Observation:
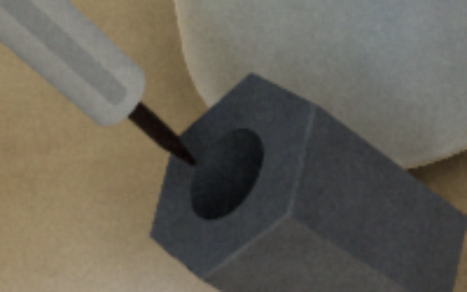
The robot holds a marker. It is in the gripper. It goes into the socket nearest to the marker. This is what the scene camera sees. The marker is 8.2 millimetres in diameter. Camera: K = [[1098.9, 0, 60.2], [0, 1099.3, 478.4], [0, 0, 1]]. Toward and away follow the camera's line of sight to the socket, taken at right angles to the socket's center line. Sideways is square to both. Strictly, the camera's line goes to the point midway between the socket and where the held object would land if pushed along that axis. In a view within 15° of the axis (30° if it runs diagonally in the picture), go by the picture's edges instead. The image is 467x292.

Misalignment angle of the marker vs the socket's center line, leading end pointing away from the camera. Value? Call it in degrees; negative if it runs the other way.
5
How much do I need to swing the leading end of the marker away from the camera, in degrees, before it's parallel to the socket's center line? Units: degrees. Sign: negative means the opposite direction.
-5
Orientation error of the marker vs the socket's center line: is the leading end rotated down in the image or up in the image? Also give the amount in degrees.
Down, 7 deg
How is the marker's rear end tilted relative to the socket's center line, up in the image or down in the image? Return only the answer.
Up
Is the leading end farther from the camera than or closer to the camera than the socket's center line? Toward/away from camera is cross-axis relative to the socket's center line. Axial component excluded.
Farther
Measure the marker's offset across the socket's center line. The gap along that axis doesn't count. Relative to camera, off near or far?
Far
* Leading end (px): (193, 163)
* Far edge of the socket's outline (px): (201, 159)
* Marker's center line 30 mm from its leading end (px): (41, 26)
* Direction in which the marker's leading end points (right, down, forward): [0.65, 0.31, 0.69]
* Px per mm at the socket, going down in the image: 8.1
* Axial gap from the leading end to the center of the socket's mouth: 3 mm
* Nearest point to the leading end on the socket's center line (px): (212, 165)
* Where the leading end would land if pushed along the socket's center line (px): (206, 171)
